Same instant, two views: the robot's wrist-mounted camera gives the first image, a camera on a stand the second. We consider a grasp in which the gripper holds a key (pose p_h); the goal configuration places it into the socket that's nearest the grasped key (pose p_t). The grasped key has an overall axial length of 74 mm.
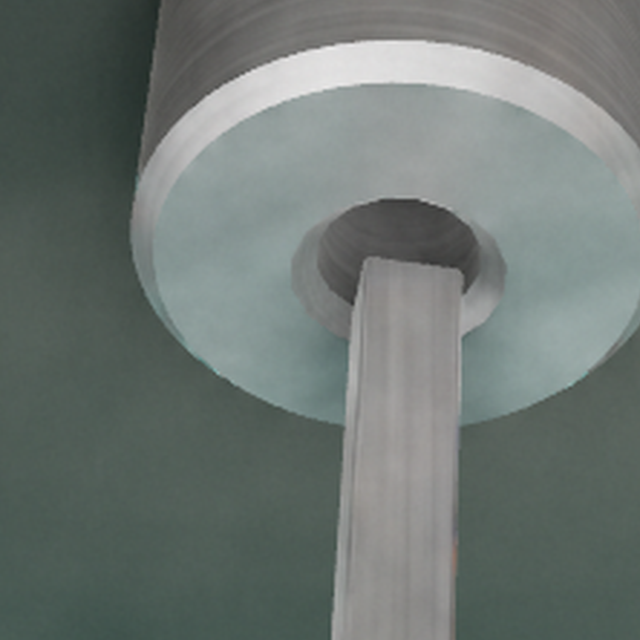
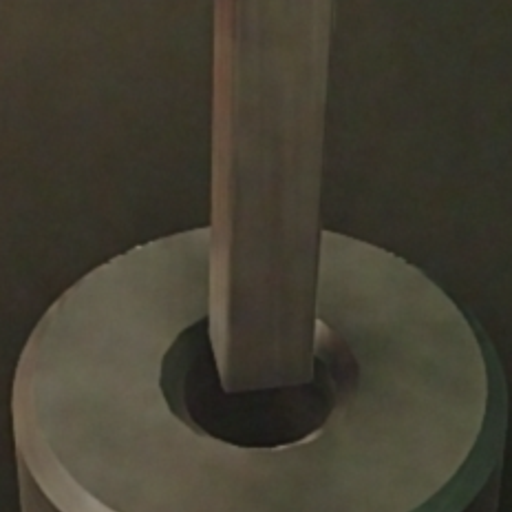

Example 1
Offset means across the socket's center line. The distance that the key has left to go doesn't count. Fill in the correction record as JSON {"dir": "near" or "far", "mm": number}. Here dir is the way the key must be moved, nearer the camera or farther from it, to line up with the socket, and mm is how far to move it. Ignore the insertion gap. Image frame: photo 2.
{"dir": "near", "mm": 0.7}

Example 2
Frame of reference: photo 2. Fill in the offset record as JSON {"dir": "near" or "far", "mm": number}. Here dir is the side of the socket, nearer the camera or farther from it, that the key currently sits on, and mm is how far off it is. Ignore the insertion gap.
{"dir": "far", "mm": 0.7}
